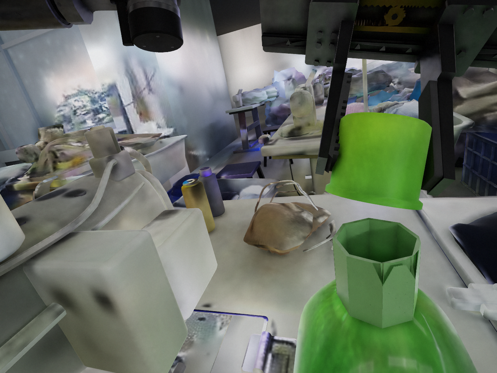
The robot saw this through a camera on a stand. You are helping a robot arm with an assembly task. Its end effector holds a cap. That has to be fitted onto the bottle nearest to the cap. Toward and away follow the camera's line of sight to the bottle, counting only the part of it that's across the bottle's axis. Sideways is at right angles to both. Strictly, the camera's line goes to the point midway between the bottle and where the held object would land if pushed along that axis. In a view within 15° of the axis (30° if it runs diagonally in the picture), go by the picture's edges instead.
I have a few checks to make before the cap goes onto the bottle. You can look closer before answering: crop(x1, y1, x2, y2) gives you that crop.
crop(230, 90, 440, 300)
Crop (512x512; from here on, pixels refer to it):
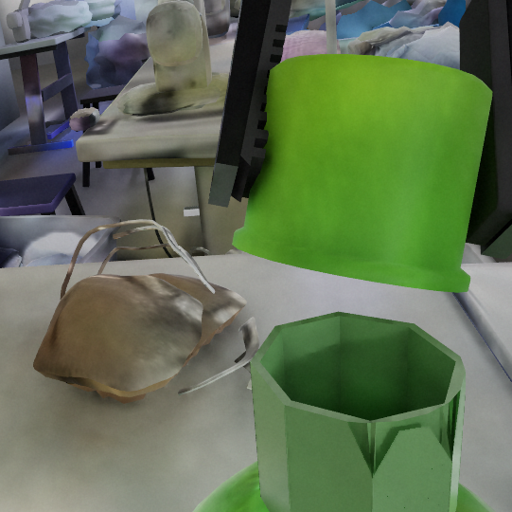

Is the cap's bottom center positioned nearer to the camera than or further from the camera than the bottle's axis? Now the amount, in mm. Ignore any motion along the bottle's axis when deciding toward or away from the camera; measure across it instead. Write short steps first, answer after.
Bottom at (340, 267), bottle at (352, 361)
Gap along the axis ≈ 9.2 mm
Pushed straight on, it lands at (341, 313)
Its miss has a component of 46.8 px further from the camera
Scale that way ≈ 3.2 px/mm
Offset = 46.8 / 3.2 = 14.6 mm
Final answer: 14.6 mm further

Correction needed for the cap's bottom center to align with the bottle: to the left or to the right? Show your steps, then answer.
Bottom at (340, 267), bottle at (352, 361)
Gap along the axis ≈ 9.2 mm
Pushed straight on, it lands at (341, 313)
Its miss has a component of 10.5 px to the left
Scale that way ≈ 6.62 px/mm
Offset = 10.5 / 6.62 = 1.6 mm
Final answer: right

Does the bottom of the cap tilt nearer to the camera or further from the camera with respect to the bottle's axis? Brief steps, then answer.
If it were straight, the cap would be seen about 64° from end-on
It's seen about 85° from end-on
Its rear end leans 85 - 64 = 21° further from the camera, so its bottom points nearer to the camera
Final answer: nearer

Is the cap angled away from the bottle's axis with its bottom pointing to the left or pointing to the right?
left

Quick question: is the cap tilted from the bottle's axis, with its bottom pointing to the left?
yes
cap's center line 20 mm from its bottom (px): (369, 153)
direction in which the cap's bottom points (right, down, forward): [-0.18, 0.97, 0.13]
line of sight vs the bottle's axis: 56 degrees
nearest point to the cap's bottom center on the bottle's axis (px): (352, 310)
